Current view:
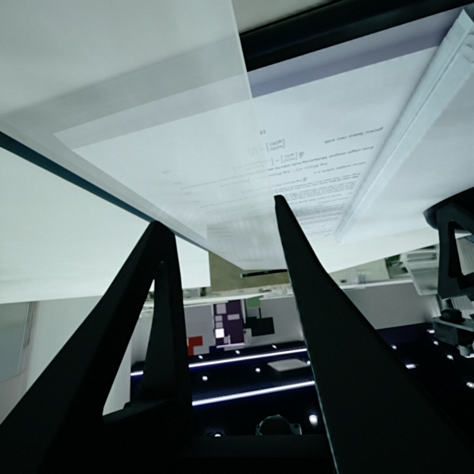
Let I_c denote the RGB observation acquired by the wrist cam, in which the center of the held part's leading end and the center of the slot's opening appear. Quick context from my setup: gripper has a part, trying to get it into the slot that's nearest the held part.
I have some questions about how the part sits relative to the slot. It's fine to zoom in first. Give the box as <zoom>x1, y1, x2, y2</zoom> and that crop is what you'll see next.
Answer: <zoom>220, 210, 330, 320</zoom>
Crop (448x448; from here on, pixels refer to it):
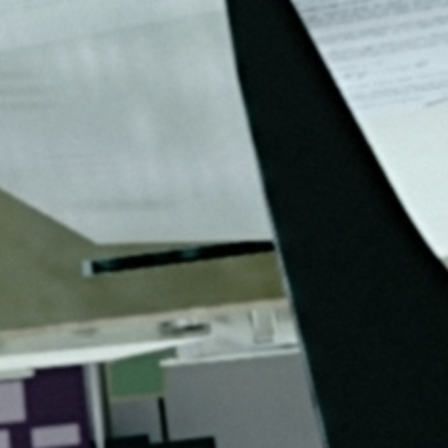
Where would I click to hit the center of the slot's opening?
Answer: (181, 255)
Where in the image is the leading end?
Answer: (186, 237)
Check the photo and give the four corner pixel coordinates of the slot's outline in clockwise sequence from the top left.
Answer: (90, 260), (274, 236), (276, 250), (91, 274)
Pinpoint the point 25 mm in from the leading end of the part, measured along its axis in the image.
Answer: (172, 222)
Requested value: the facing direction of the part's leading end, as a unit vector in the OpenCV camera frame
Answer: [0.23, 0.25, 0.94]
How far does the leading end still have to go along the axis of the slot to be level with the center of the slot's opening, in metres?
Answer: Unclear when looking along the axis: probably 0.0000 to 0.0170 m. A look from the side would settle it.
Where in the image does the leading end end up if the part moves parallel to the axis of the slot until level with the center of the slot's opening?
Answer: (188, 238)
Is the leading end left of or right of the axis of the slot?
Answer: right
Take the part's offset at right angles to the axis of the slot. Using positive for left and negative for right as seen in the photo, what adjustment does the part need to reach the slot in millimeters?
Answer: +1.9 mm
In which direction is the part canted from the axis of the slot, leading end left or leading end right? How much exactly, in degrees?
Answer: 1° left
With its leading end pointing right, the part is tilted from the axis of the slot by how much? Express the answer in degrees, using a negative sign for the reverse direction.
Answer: -1
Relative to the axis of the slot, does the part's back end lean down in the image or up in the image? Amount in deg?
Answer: 0°
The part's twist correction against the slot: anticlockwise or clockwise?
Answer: The twist correction is anticlockwise.
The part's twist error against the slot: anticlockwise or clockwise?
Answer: The twist error is clockwise.
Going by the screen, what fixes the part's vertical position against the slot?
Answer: Bring it lower
